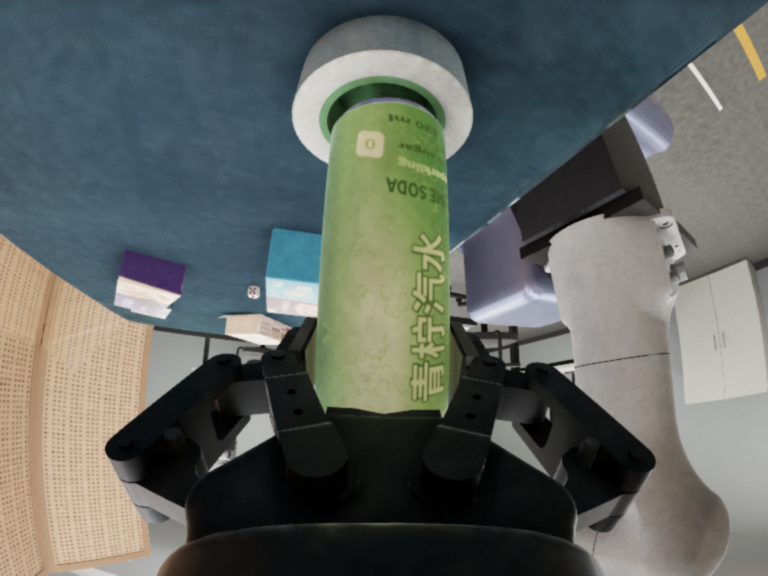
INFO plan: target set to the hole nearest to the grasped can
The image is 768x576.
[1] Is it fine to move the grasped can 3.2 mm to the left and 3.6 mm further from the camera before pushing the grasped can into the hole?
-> Not yet. Tilt the grasped can's back end 9° nearer to the camera, pivoting on its leading end. Then make that move, and slide it straight in.

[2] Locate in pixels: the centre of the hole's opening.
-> (382, 125)

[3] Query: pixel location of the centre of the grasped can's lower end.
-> (388, 127)

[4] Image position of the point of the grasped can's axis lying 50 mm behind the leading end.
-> (386, 217)

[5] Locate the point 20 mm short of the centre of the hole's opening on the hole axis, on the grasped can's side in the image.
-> (381, 153)

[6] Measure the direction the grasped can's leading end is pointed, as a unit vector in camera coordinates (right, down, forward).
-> [0.02, -0.99, 0.16]

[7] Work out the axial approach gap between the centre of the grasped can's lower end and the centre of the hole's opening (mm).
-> 5.2 mm

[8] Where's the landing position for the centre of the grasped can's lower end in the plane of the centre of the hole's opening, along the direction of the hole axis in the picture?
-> (388, 120)
